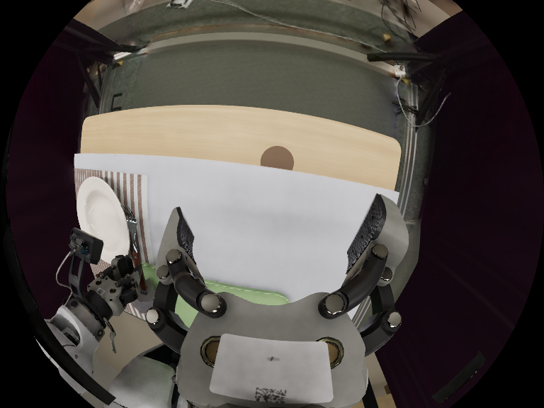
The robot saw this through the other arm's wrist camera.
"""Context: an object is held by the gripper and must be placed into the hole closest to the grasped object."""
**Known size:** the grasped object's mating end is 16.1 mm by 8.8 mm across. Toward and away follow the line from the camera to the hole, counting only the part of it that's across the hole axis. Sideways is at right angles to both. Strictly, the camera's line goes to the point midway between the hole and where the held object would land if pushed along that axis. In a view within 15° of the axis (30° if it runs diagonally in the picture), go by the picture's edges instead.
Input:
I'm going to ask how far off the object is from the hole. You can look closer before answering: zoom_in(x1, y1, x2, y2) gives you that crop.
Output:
zoom_in(110, 210, 210, 310)
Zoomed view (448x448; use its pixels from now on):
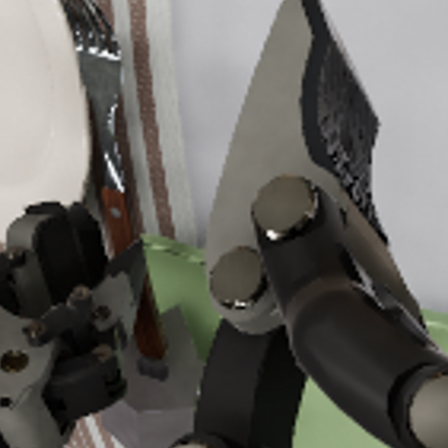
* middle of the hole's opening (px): [152, 369]
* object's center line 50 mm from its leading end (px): [135, 275]
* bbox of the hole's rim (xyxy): [134, 358, 169, 380]
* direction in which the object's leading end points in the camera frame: [-0.14, 0.96, 0.24]
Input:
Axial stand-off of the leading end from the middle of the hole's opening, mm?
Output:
Can't tell exactly at this size: about 0 to 21 mm. A closer look would settle it.
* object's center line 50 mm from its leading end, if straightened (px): [154, 285]
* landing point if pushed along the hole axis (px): [155, 359]
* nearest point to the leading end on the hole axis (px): [151, 364]
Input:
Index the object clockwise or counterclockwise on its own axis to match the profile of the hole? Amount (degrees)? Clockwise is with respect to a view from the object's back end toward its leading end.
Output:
Can't tell exactly from this view: somewhere between 20.0° clockwise and 12.0° counterclockwise. I'd look again from closer, or from another side.
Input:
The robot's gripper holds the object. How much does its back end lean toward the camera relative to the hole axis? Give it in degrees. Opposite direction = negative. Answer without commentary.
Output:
-8.1
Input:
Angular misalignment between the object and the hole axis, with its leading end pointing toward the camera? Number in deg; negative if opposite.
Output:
8.1
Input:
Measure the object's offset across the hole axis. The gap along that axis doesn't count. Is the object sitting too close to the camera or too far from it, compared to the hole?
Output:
Too far
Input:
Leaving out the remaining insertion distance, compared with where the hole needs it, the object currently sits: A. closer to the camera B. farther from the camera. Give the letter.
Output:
B
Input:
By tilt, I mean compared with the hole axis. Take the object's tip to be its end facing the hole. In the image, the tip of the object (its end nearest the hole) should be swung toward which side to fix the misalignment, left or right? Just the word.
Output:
left
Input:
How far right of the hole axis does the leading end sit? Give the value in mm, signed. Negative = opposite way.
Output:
1.8
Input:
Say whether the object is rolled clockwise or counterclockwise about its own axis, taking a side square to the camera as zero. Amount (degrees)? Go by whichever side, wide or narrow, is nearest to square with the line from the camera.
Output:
Unclear from this view: somewhere between 58.0° clockwise and 26.0° clockwise. A closer look or another angle would help.
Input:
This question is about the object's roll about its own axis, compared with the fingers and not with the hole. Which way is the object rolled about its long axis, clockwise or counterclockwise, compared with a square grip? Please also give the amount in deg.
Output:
Unclear from this view: probably between 11.0° clockwise and 21.0° counterclockwise. I'd look again from closer, or from another side.
